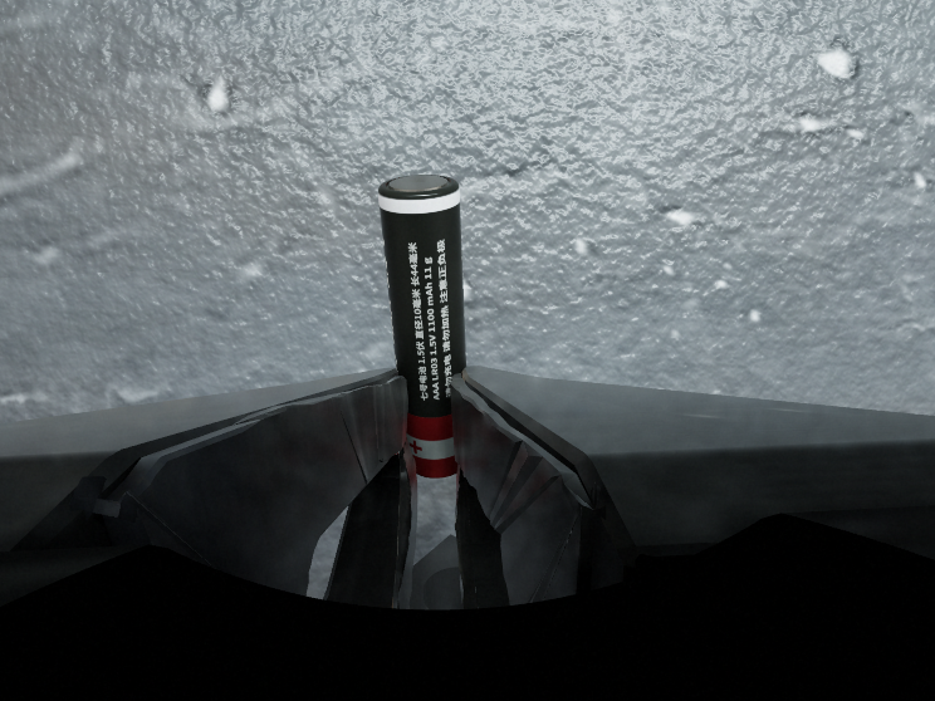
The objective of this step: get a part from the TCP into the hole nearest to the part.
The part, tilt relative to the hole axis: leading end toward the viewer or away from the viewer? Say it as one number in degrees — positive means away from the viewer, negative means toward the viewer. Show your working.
If it were straight, the part would be seen about 57° from end-on
It's seen about 51° from end-on
Its rear end leans 57 - 51 = 6° toward the viewer, so its leading end points away from the viewer
Answer: 6
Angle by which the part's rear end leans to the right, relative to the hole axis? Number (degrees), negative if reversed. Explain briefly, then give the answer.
Leading end at (438, 464)
30 mm back along its center line: (425, 290)
If it were straight, that would be at (427, 281)
The difference has a component of 1.6 px to the left
At about 7.25 px/mm, that's 1.6 / 7.25 = 0.2 mm
Its rear end leans asin(0.2 / 30) = 0° that way
Answer: 0
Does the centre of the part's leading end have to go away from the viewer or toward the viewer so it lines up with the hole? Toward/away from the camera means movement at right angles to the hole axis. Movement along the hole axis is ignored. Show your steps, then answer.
Leading end at (438, 464), hole at (456, 591)
Gap along the axis ≈ 27.7 mm
Pushed straight in, it lands at (446, 600)
Its miss has a component of 8.5 px toward the viewer
Scale that way ≈ 4.24 px/mm
Offset = 8.5 / 4.24 = 2.0 mm
Answer: Away
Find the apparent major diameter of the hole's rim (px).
69 px
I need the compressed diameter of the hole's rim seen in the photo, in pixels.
51 px
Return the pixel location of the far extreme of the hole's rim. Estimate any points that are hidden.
(454, 567)
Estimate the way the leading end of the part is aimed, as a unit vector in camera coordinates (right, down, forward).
[0.04, 0.88, 0.47]
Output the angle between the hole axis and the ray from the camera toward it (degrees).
47°
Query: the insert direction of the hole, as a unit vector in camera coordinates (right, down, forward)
[0.04, 0.93, 0.36]
